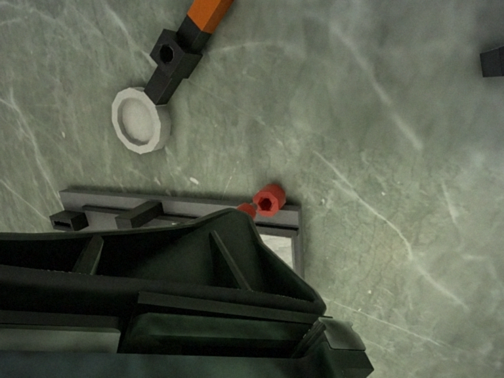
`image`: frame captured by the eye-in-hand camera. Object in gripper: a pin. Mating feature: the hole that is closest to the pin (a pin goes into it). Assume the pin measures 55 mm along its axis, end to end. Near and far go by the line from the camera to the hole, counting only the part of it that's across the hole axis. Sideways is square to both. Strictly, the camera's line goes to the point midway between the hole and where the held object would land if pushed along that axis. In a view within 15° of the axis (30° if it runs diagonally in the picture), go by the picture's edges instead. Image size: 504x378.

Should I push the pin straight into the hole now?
Not yet. Tilt the pin's rear end 4° farther from the camera, pivoting on its leading end. Shift the pin 3.9 mm down in the image and 3.4 mm closer to the camera. Then guide it straight in.
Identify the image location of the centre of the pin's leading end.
(254, 205)
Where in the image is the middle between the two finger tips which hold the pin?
(213, 221)
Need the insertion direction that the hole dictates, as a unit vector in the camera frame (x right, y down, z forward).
[0.41, -0.33, 0.85]
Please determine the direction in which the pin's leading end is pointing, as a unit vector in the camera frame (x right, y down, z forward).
[0.39, -0.26, 0.88]
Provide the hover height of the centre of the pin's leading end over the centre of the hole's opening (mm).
5.3
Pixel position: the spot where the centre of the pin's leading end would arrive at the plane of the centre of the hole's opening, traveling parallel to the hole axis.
(258, 202)
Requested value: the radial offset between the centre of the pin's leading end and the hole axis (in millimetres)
5.2
